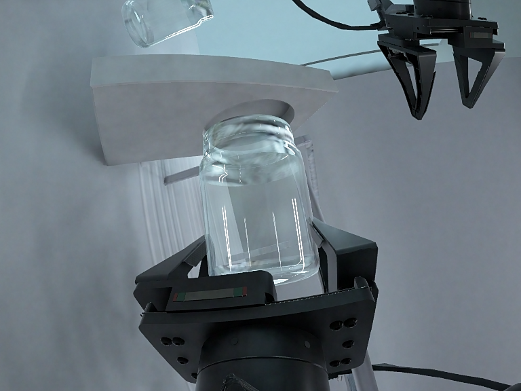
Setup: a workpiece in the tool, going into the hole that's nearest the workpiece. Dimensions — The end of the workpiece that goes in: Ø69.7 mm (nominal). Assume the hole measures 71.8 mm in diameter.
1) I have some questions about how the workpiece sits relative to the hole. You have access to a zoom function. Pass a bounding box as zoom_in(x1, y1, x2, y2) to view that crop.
zoom_in(90, 0, 390, 300)
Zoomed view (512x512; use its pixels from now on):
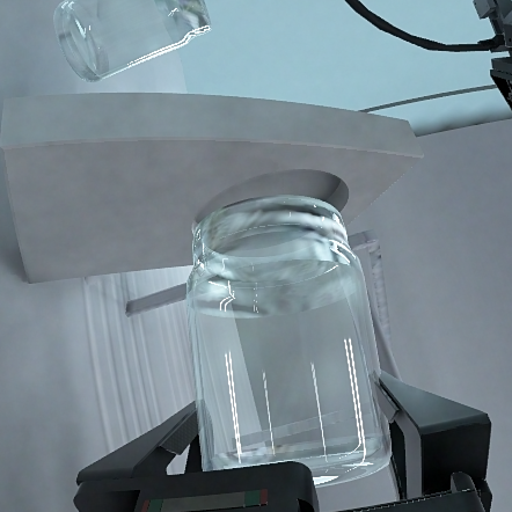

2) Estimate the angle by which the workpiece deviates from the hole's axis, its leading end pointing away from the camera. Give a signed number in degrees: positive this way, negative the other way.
1

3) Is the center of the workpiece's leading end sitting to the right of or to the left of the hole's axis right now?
left

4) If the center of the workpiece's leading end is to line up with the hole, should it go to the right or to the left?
right

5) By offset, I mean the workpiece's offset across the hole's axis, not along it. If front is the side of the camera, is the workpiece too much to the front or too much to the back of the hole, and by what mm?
Too much to the back, 7.4 mm.

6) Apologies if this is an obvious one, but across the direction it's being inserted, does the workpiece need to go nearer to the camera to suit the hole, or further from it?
nearer

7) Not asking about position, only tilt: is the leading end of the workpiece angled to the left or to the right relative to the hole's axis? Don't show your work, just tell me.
right

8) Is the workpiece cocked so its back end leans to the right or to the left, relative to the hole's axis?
left

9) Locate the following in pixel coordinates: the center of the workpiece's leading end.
(268, 231)

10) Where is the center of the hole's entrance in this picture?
(271, 215)

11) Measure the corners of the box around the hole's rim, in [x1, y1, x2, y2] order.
[192, 169, 349, 250]

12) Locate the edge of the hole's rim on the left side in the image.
(194, 237)

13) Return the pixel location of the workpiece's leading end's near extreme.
(257, 195)

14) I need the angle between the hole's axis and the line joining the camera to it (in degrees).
64

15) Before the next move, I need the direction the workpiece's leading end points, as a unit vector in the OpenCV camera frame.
[-0.13, -0.97, 0.21]

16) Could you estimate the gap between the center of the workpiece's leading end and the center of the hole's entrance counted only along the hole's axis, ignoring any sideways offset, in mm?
4.0

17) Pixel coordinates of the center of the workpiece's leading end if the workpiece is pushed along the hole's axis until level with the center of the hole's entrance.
(265, 223)

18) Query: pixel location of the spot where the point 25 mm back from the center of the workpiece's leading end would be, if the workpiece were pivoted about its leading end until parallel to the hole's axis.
(281, 281)
